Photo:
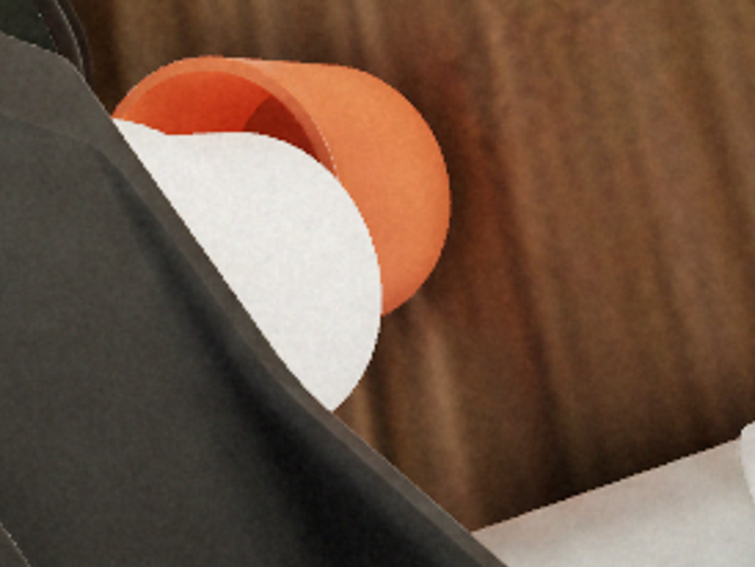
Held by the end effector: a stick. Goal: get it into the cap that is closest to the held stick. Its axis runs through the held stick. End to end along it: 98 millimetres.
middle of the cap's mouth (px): (206, 205)
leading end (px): (243, 280)
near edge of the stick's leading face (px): (377, 263)
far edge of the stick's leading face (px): (124, 295)
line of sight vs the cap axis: 32°
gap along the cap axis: 9.2 mm
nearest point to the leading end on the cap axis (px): (149, 211)
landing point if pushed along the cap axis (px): (298, 270)

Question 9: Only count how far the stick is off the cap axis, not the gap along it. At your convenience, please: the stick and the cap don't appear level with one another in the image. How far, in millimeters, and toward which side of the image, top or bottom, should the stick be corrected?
Toward the top, 6.6 mm

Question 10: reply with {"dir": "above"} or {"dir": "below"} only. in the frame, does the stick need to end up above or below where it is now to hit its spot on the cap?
{"dir": "above"}

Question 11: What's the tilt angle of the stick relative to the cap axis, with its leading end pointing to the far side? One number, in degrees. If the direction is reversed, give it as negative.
1

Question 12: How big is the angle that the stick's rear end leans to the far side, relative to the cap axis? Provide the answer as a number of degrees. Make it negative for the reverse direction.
-1

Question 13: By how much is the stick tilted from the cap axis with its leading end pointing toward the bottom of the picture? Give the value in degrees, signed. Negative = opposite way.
-1

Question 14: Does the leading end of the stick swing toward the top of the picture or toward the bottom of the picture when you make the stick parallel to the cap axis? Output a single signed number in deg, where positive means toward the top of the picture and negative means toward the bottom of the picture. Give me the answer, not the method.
-1

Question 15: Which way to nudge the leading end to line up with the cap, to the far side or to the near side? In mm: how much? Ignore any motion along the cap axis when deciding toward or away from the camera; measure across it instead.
far side, 8.1 mm

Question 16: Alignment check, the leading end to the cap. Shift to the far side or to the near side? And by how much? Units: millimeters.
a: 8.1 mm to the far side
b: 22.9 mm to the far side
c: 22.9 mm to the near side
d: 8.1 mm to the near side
a
